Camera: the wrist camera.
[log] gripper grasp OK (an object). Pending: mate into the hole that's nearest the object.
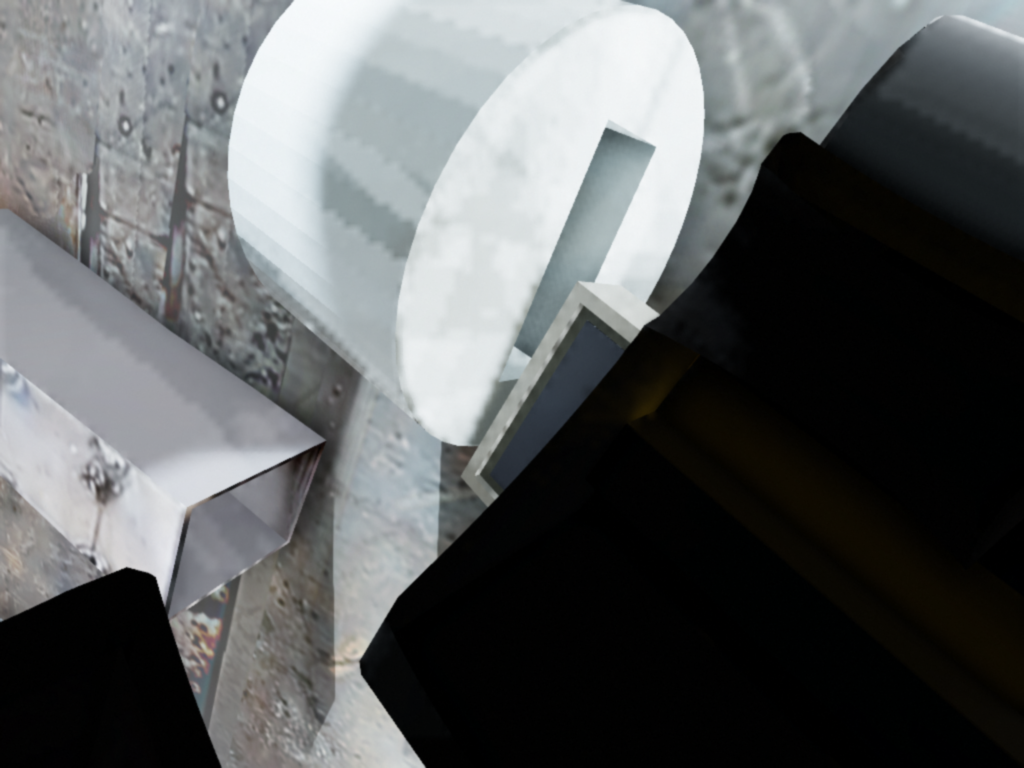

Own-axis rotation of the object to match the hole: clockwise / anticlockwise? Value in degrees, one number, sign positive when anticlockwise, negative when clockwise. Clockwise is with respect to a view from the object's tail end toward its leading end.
0
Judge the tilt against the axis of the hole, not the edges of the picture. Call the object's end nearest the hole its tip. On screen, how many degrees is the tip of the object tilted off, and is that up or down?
7°, up
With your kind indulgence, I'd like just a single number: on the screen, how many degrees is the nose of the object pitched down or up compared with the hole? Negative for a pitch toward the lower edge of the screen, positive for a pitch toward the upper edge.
+7°
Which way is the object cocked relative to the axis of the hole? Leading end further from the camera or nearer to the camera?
nearer
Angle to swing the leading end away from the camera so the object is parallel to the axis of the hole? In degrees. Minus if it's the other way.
+2
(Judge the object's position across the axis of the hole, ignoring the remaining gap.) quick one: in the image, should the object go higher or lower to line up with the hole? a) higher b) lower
a
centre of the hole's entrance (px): (576, 266)
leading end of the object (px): (537, 384)
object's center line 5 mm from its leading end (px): (558, 403)
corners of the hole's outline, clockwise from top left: (608, 119), (656, 146), (553, 372), (498, 382)
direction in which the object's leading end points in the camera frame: [-0.65, -0.63, 0.42]
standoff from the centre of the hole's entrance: 4.6 mm
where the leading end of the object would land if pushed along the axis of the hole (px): (518, 370)
